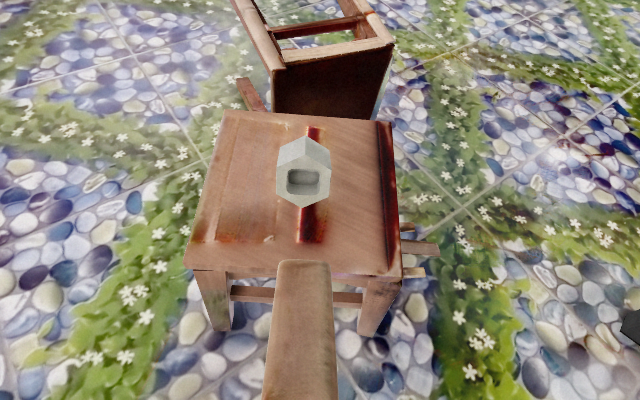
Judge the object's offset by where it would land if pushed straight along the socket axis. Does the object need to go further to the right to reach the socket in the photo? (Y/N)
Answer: N
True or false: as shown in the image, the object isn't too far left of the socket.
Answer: True
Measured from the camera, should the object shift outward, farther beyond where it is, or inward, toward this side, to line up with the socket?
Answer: Outward
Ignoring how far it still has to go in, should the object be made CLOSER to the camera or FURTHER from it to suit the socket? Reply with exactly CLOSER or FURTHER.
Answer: FURTHER
